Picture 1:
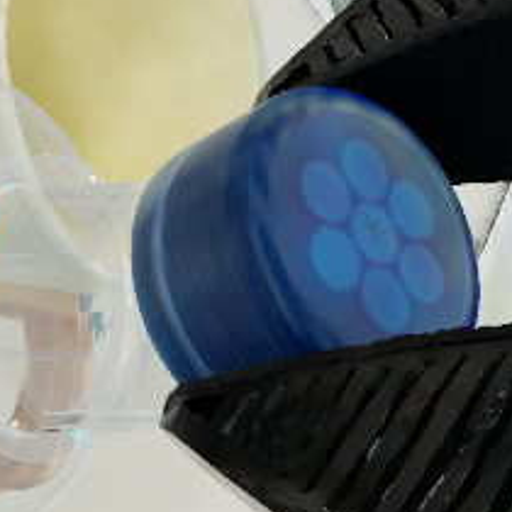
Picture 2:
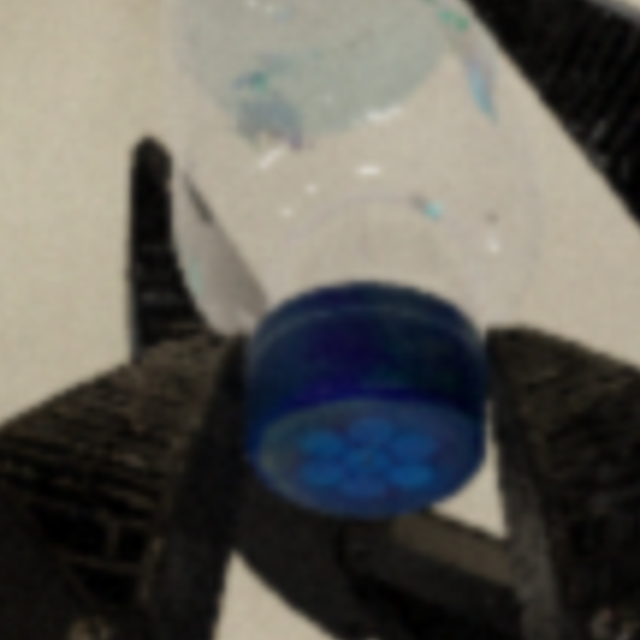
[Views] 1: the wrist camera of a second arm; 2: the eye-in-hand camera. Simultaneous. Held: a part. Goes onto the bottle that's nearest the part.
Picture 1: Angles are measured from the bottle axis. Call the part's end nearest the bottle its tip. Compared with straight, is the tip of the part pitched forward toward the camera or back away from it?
The tip is pitched back away from the camera.

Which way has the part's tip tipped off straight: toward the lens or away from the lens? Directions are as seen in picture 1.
Away from the lens, by 13°.

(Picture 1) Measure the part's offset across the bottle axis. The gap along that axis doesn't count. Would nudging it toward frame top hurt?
Yes

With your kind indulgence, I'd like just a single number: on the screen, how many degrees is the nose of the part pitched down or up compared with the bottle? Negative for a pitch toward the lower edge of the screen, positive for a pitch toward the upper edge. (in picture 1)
-17°

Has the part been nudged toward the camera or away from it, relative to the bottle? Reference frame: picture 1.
Away from it
